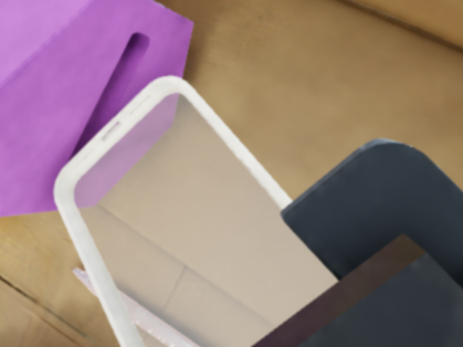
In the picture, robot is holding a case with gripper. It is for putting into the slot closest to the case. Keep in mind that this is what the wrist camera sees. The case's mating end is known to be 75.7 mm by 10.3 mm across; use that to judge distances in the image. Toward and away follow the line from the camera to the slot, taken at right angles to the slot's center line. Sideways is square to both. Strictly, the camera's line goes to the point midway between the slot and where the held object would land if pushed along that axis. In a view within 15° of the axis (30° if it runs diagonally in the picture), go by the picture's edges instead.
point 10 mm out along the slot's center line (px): (116, 127)
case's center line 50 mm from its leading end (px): (167, 219)
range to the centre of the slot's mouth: 20.4 cm
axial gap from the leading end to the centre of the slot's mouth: 9.3 mm
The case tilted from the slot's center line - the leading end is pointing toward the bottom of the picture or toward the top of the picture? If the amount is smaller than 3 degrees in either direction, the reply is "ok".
up
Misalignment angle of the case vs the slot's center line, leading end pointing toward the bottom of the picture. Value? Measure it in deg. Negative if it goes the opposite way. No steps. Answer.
-14
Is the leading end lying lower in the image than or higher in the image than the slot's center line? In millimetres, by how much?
lower, 2.4 mm
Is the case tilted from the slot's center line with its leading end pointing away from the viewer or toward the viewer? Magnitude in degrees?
away, 6 degrees
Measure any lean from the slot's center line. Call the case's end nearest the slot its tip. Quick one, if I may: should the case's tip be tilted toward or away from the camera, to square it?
Toward
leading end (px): (109, 128)
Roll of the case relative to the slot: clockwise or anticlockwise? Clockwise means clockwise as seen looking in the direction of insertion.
clockwise
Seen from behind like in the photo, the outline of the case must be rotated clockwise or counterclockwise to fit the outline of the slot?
counterclockwise
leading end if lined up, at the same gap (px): (115, 126)
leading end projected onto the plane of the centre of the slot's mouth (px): (95, 117)
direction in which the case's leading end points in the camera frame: [-0.45, -0.66, 0.60]
